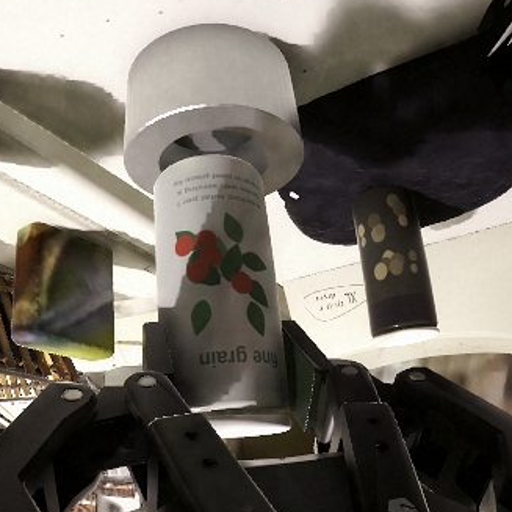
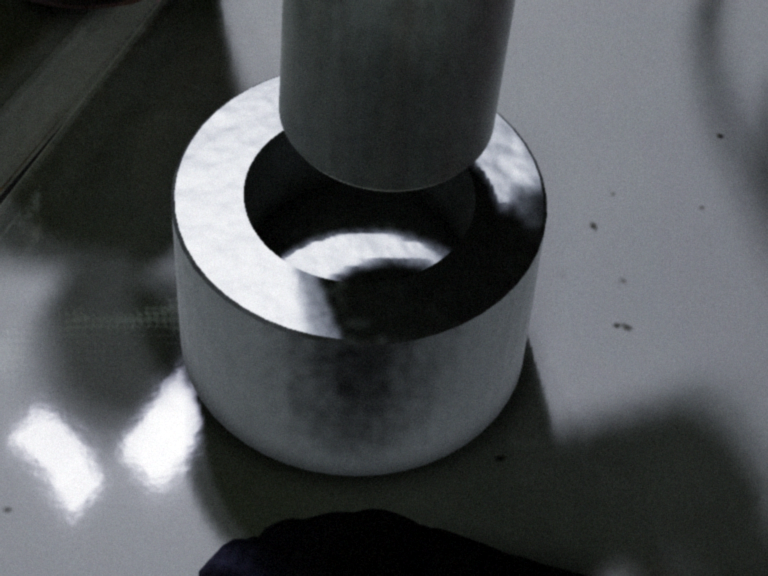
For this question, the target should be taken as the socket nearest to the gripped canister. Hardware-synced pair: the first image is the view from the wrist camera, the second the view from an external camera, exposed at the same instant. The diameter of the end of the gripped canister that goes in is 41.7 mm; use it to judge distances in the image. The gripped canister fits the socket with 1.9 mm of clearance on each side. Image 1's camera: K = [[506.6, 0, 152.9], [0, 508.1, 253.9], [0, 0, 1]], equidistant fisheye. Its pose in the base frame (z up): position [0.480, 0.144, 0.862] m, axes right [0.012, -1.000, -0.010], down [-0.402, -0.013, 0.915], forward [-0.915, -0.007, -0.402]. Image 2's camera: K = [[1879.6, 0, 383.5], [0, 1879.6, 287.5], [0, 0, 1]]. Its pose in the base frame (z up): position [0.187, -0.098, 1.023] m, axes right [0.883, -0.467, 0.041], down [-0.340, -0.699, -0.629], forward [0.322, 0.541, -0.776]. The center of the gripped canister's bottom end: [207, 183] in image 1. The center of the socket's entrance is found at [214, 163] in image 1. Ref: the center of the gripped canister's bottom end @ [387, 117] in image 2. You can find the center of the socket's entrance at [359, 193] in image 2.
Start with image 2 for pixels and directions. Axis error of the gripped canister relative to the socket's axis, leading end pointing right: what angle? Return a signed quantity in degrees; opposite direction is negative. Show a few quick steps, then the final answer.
Leading end at [387, 117]
30 mm back along its center line: [397, 3]
If it were straight, that would be at [394, 1]
The difference has a component of 3.2 px right
At about 5.52 px/mm, that's 3.2 / 5.52 = 0.6 mm
Its back end leans asin(0.6 / 30) = 1° that way, so its leading end points left
=> -1
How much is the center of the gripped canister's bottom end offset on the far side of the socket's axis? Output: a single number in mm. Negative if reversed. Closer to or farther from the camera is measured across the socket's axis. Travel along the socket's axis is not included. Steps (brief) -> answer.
Image 2: leading end at [387, 117], socket at [359, 193]
Image 1: leading end at [207, 183], socket at [214, 163]
Let g be the gap along the axis, d the offset away from image 2's camera, and s the offset to the right in image 2
s ≈ 4.5 mm
In image 2 it looks 14.9 mm out along the axis: 0.67 g + 0.74 d - 0.01 s = 14.9
In image 1 it looks 7.3 mm out along the axis: 0.83 g - 0.35 d - 0.44 s = 7.3
Solving: g = 14.3 mm, d = 7.3 mm
=> 7.3
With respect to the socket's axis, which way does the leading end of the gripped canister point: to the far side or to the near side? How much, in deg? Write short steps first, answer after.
If it were straight, the gripped canister would be seen about 44° from end-on
It's seen about 44° from end-on
Its back end leans 44 - 44 = 0°
=> 0°
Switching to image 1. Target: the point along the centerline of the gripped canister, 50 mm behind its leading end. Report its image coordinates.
[216, 309]
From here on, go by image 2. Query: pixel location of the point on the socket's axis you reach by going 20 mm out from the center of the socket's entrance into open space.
[363, 122]
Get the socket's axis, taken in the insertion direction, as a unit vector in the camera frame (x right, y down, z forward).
[-0.04, 0.63, 0.78]
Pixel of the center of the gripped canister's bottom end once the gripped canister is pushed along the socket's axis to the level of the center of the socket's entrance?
[384, 167]
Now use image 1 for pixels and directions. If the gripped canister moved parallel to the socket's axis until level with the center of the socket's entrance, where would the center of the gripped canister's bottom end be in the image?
[206, 152]
